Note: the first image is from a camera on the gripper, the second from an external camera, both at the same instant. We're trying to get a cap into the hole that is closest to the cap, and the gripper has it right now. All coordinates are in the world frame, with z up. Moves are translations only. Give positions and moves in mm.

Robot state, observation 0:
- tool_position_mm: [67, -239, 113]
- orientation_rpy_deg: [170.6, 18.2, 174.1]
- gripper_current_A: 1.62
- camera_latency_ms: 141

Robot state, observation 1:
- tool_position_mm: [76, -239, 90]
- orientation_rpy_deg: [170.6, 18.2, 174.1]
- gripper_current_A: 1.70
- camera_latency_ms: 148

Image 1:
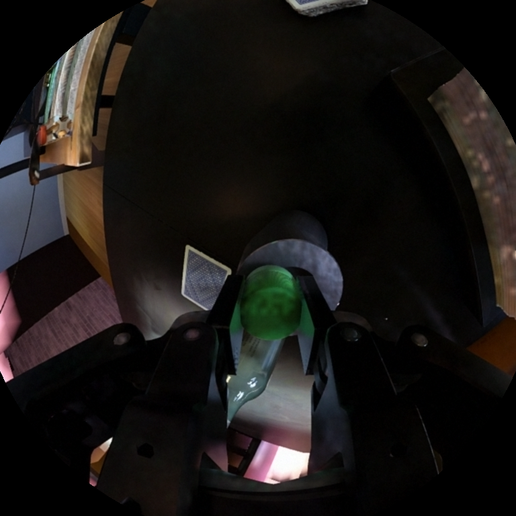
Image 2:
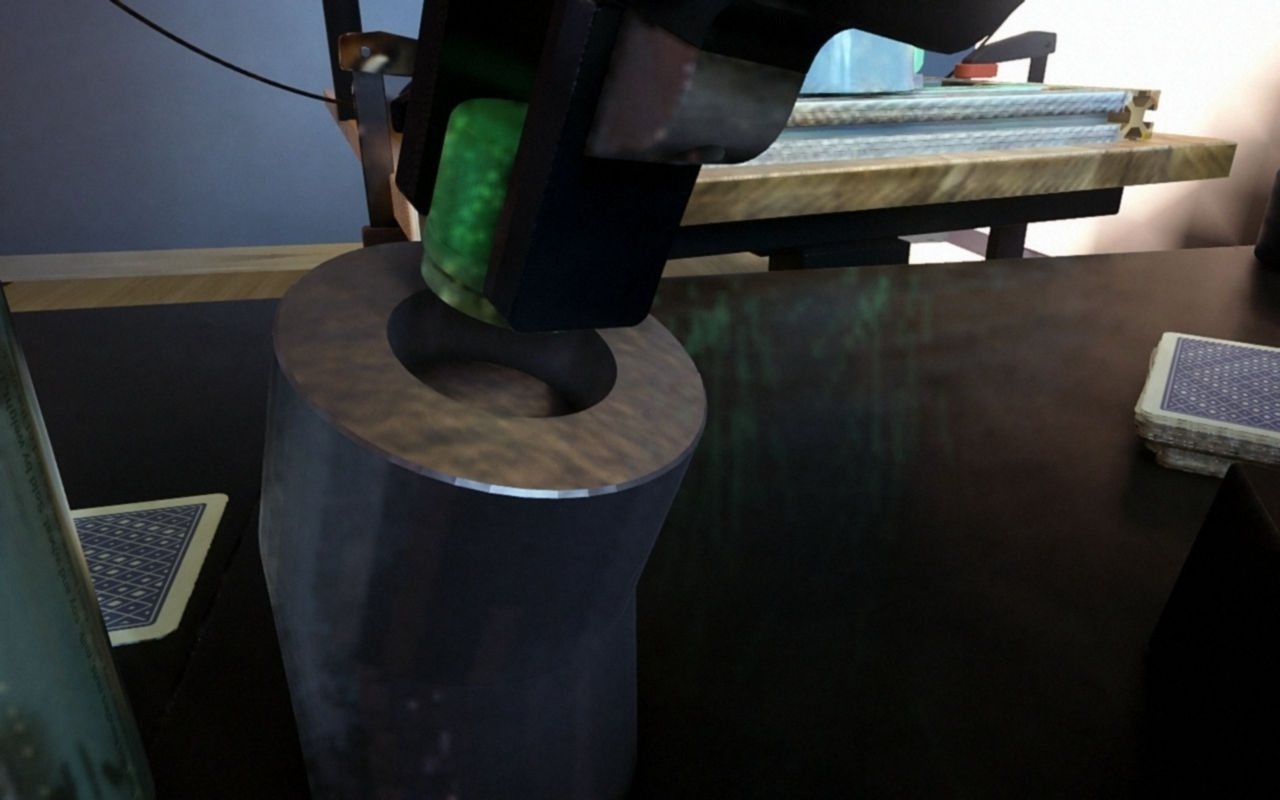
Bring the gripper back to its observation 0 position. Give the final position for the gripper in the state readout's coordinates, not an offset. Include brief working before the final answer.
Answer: Now at [76, -239, 90]
Move by [-9, 0, 23]
x: 76 - 9 = 67
y: -239 + 0 = -239
z: 90 + 23 = 113
Final answer: [67, -239, 113]
